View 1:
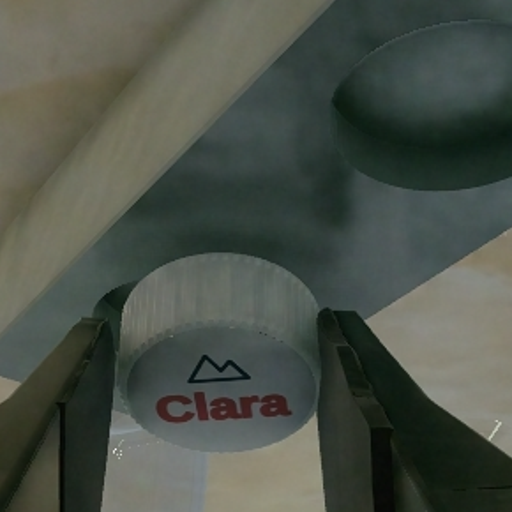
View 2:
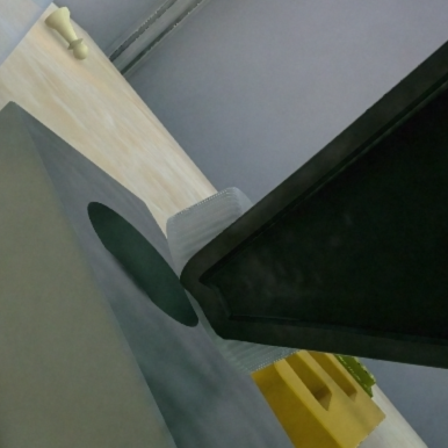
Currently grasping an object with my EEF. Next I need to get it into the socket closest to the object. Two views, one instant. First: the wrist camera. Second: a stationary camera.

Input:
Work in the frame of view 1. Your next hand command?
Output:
Tilt the object's tail end 14° away from the camera, pivoting on its leading end. Move the object 6 mm left and 13 mm away from the camera. Then slide it straight in.
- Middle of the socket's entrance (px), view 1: (183, 325)
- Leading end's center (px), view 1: (221, 326)
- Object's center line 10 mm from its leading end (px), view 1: (221, 376)
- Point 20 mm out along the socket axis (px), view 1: (177, 437)
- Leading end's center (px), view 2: (210, 293)
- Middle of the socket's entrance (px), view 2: (144, 262)
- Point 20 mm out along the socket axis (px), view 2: (221, 193)
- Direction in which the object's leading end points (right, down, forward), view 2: [-0.84, 0.46, 0.28]
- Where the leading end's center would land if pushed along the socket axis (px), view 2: (179, 319)
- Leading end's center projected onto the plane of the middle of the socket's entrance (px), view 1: (222, 285)

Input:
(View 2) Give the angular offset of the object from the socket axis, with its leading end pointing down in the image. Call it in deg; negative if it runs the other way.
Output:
-14

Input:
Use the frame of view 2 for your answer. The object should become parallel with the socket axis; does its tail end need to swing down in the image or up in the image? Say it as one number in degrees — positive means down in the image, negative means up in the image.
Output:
-14
